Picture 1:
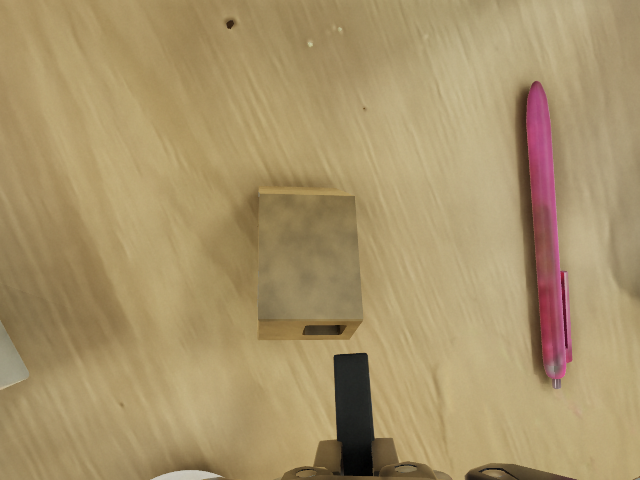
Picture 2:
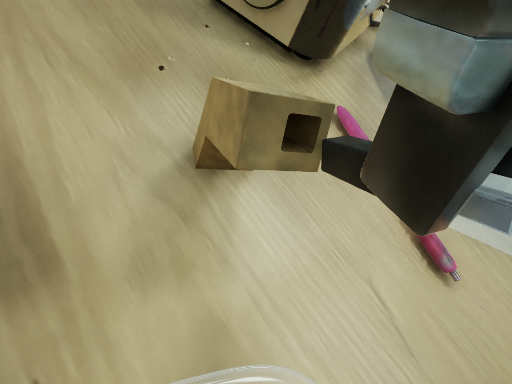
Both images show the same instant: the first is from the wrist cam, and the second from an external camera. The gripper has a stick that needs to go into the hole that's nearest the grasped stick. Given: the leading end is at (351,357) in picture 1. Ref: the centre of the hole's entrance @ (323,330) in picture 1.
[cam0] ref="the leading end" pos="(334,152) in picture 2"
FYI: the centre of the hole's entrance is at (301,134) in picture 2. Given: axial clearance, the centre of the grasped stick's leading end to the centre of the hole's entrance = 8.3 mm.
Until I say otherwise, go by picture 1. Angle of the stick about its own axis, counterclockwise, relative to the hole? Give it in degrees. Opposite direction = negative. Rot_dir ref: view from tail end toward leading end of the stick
+12
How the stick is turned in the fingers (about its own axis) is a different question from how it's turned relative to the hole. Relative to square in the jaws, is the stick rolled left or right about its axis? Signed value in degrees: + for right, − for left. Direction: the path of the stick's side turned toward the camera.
-1
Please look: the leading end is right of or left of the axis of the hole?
right
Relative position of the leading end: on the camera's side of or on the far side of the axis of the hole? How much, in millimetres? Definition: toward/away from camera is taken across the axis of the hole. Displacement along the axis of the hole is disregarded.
4.9 mm to the far side
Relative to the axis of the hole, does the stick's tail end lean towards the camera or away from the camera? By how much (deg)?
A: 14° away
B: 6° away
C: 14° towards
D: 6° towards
D
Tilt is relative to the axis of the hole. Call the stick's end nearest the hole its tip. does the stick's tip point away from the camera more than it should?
yes
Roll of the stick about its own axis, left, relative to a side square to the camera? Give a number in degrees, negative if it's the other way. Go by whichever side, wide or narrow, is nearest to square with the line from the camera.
+2
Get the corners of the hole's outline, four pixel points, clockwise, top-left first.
(305,325), (347,325), (341,334), (301,335)
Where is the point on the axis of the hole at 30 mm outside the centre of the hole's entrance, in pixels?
(327,426)
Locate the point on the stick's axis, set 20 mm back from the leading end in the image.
(355,420)
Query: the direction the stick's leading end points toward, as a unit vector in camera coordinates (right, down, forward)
[-0.03, -0.87, 0.49]
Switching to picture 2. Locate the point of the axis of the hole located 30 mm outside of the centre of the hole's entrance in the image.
(358,163)
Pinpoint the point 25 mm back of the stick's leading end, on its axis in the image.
(391,172)
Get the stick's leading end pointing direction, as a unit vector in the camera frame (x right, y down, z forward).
[-0.37, -0.33, 0.87]
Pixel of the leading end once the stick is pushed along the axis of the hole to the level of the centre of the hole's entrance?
(320,145)
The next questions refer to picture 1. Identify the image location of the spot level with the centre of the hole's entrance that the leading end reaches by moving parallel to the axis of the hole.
(349,332)
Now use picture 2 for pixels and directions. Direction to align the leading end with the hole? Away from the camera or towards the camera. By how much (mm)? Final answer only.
9.8 mm towards
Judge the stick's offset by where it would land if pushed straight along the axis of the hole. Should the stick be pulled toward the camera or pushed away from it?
pulled
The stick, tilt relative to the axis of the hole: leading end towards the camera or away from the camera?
away
